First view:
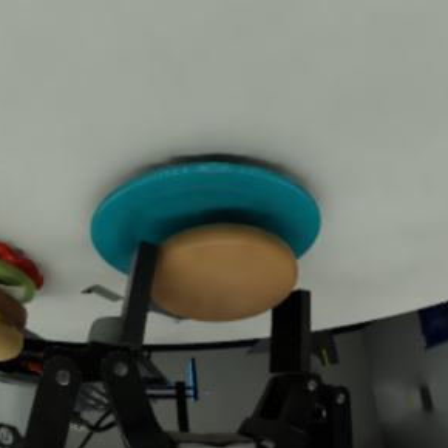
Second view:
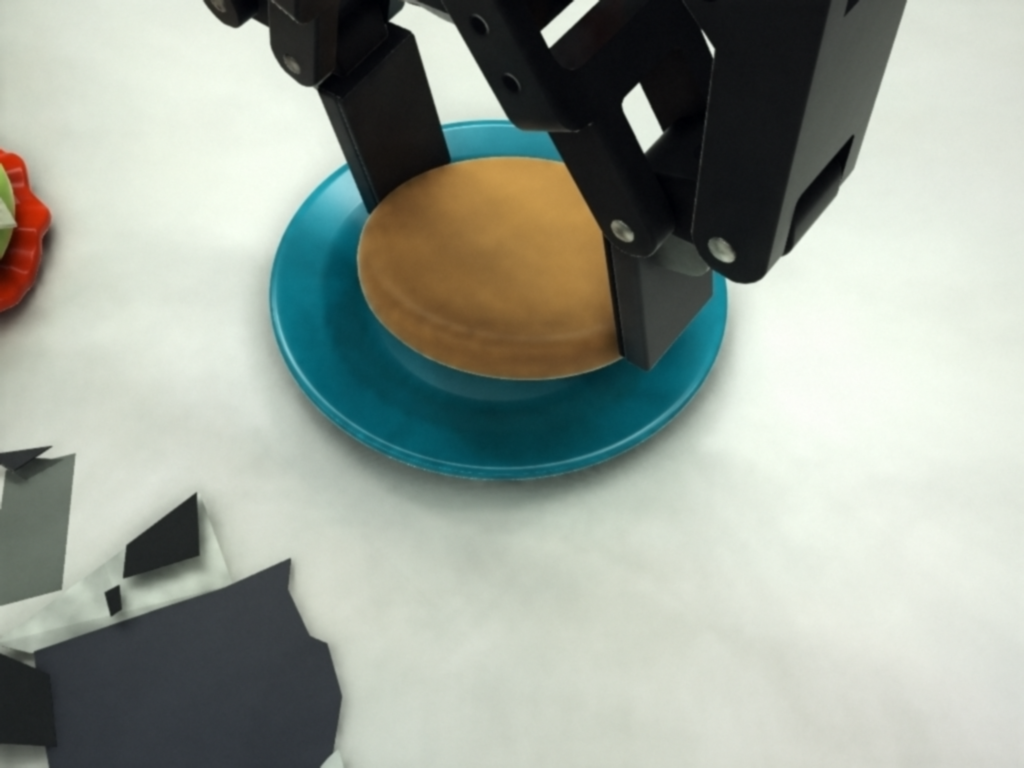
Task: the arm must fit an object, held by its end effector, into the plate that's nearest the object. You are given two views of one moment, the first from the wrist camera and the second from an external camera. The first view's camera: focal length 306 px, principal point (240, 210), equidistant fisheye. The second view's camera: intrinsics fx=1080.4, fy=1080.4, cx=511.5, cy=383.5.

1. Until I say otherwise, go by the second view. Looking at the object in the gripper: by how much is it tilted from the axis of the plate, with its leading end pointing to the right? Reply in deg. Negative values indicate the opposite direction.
-1

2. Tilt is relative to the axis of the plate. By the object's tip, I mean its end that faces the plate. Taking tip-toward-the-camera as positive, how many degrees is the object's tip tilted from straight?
12 degrees

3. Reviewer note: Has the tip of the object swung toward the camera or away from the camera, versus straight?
The tip has swung 12° toward the camera.

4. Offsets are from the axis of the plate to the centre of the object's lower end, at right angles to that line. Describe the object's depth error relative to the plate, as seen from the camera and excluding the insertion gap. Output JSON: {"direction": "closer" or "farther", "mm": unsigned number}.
{"direction": "closer", "mm": 8.1}
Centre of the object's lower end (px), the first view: (221, 271)
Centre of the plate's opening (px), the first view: (206, 247)
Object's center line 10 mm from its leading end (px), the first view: (222, 291)
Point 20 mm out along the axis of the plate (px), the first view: (209, 290)
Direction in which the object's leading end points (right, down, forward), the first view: [-0.10, -0.68, 0.72]
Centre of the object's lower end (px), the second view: (517, 277)
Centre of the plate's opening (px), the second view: (498, 274)
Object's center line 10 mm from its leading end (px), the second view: (520, 239)
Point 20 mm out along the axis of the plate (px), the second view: (500, 212)
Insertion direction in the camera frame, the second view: [-0.03, 0.56, 0.83]
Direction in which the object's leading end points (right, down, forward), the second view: [-0.05, 0.71, 0.70]
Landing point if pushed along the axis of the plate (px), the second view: (516, 304)
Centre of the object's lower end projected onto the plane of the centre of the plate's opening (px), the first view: (219, 253)

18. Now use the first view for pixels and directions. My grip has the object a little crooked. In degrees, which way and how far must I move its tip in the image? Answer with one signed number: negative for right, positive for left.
2°
